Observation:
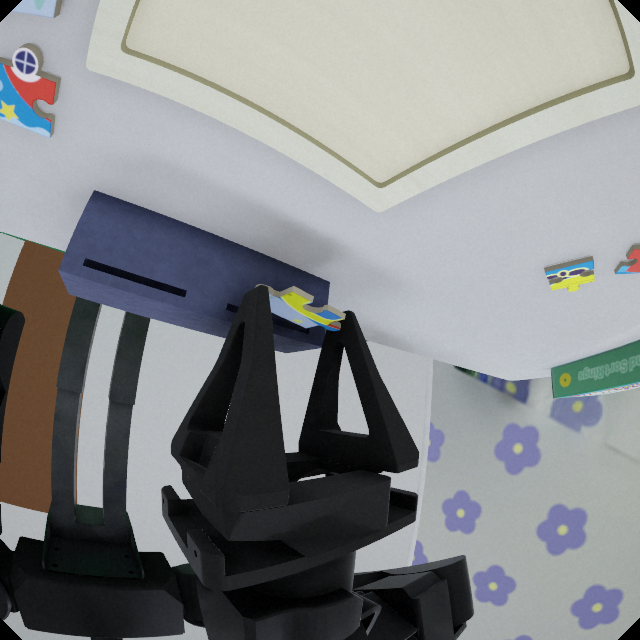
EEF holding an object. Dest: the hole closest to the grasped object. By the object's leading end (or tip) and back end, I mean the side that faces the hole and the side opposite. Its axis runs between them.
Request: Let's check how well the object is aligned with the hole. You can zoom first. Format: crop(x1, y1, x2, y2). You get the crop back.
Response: crop(190, 240, 370, 420)
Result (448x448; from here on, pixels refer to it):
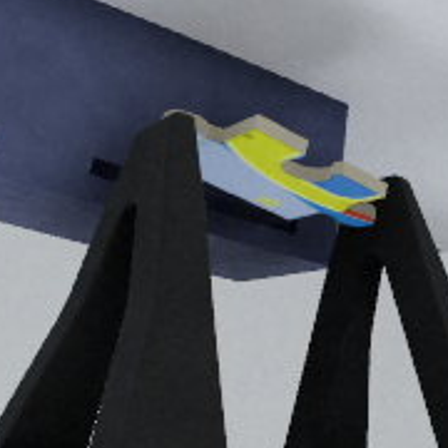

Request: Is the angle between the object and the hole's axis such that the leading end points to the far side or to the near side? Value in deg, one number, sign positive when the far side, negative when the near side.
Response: 0

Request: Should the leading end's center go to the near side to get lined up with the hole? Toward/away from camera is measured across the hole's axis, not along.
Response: yes

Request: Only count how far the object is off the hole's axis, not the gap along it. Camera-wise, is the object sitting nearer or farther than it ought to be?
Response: farther

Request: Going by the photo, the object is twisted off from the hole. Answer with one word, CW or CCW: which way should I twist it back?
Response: CCW

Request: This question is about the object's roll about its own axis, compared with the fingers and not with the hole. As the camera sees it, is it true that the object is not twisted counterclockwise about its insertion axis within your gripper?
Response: Yes

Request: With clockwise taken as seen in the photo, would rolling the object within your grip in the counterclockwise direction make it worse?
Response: No
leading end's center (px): [232, 187]
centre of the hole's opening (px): [201, 198]
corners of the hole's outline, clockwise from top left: [93, 157], [297, 219], [296, 234], [89, 174]
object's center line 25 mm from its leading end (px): [312, 162]
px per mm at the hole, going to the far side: 4.2
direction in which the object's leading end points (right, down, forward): [-0.64, 0.16, 0.75]
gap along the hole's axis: 6.5 mm
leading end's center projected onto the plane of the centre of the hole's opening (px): [216, 193]
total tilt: 1 degree
